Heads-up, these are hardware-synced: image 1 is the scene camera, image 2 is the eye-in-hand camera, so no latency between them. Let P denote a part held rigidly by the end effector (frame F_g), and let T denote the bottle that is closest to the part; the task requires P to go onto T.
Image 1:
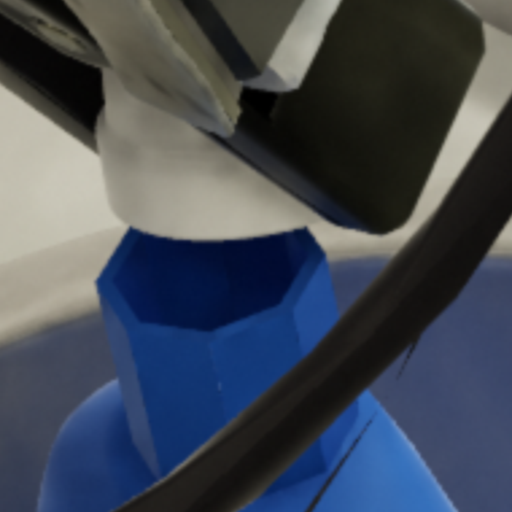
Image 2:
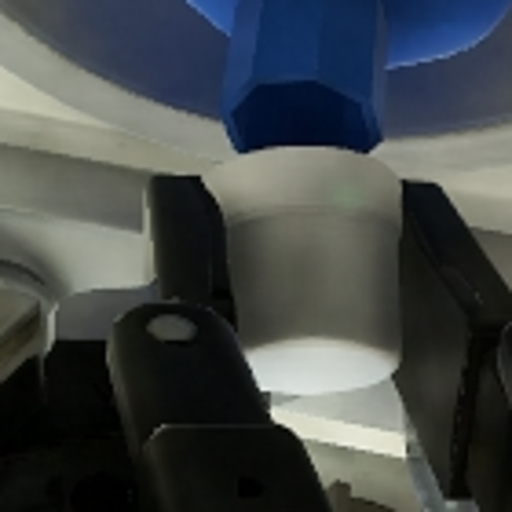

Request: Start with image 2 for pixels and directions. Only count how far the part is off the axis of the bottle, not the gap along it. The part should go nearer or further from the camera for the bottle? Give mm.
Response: Nearer, 7.5 mm.
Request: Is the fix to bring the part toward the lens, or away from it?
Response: Toward the lens, 7.5 mm.
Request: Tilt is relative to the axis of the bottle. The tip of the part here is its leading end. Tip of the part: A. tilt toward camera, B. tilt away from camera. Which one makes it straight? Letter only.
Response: B
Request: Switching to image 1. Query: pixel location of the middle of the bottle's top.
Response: [210, 267]
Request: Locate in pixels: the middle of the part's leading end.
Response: [251, 181]
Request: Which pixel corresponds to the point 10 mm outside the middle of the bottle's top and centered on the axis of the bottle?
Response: [189, 179]
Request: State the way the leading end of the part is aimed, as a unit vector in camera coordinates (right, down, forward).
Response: [0.11, 0.89, 0.44]
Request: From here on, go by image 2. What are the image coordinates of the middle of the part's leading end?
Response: [296, 189]
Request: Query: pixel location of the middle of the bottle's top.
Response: [299, 126]
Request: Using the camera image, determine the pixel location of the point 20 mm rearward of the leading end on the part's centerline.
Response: [306, 345]
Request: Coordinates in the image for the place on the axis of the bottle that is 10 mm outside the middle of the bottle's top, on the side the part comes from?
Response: [292, 190]
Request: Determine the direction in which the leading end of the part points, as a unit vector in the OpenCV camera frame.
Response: [0.03, -0.86, 0.51]
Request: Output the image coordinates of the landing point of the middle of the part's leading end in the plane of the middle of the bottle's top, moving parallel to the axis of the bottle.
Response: [299, 165]
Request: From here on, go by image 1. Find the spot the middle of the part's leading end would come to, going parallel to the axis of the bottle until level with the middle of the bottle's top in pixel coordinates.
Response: [259, 216]
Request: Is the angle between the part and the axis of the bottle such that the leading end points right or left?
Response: Left
